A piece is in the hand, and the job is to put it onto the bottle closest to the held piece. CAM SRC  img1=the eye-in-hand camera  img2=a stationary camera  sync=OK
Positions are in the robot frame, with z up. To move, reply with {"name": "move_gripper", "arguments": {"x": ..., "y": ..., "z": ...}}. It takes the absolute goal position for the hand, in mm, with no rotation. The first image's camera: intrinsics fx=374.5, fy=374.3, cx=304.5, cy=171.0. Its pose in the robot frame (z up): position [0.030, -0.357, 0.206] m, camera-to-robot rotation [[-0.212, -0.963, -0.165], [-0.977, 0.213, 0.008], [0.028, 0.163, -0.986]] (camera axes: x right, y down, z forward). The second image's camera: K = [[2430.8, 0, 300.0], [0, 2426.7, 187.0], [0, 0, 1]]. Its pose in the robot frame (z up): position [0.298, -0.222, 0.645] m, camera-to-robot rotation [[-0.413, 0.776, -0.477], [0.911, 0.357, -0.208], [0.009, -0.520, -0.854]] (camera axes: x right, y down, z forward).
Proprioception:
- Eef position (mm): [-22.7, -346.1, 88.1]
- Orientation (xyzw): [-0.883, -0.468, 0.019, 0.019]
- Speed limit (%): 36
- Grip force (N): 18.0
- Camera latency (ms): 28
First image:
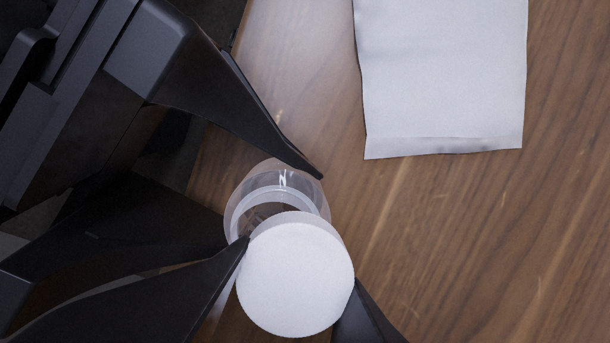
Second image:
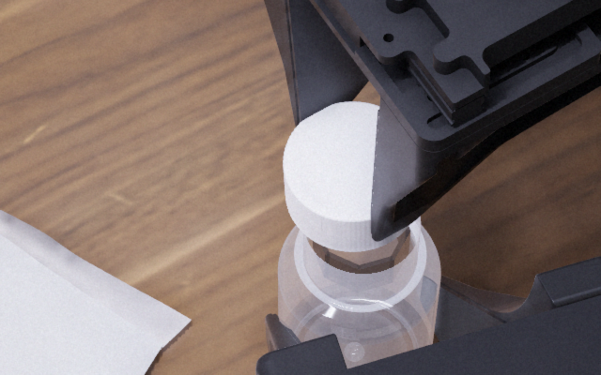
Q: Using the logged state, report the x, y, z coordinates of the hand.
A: [-22.7, -346.1, 88.1]

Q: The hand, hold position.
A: {"name": "move_gripper", "arguments": {"x": -22.7, "y": -346.1, "z": 88.1}}

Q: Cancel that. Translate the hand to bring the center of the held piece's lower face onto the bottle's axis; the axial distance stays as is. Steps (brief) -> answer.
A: Now at [-22.7, -346.1, 88.1]
Move by [7.2, 5.8, 0.0]
x: -22.7 + 7.2 = -15.5
y: -346.1 + 5.8 = -340.3
z: 88.1 + 0.0 = 88.1
So: {"name": "move_gripper", "arguments": {"x": -15.5, "y": -340.3, "z": 88.1}}
